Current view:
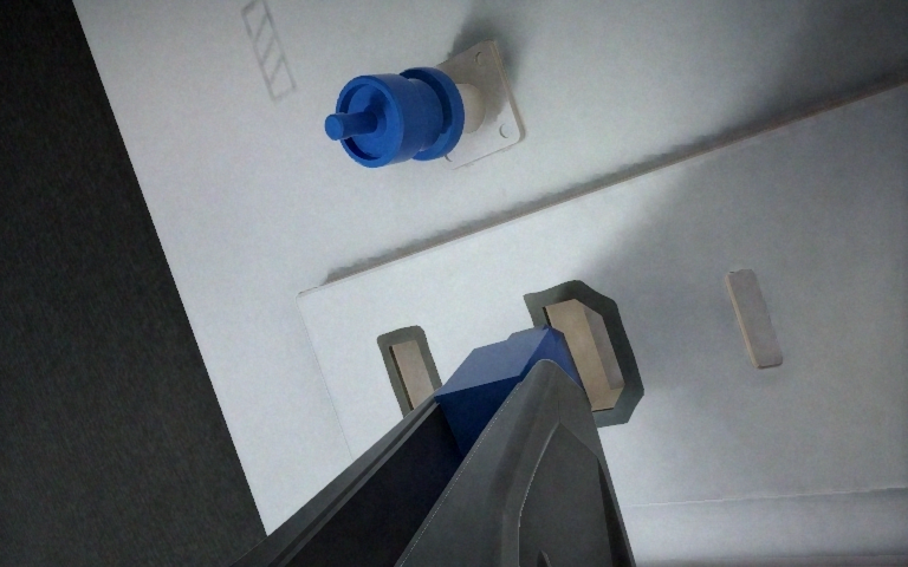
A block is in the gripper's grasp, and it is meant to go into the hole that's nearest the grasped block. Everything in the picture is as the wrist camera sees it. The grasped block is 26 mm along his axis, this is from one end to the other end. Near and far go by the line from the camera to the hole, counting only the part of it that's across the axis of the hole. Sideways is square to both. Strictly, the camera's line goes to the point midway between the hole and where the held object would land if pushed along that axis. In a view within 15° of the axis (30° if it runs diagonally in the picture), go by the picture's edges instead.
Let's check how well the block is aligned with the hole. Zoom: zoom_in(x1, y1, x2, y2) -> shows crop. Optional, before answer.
zoom_in(450, 280, 670, 500)
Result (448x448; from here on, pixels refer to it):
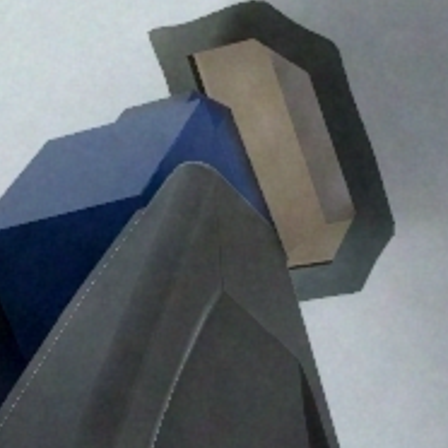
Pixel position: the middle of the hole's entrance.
[277, 156]
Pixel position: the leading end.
[210, 195]
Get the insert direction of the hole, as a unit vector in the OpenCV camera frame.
[0.59, -0.24, 0.77]
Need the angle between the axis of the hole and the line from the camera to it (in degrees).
34
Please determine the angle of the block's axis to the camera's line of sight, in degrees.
28
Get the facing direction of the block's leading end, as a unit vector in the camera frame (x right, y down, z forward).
[0.33, -0.31, 0.89]
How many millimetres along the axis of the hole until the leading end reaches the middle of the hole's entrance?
7.3 mm
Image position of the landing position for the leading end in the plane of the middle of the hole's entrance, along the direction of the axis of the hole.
[256, 165]
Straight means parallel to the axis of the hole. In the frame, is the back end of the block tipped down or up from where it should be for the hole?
down
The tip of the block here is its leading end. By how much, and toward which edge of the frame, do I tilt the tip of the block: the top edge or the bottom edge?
12° toward the bottom edge
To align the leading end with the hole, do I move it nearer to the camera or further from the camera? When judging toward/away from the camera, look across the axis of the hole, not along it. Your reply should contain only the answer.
nearer
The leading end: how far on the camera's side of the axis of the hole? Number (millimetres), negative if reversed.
-2.1
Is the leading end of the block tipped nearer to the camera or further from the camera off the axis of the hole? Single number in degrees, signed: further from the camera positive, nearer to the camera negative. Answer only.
11
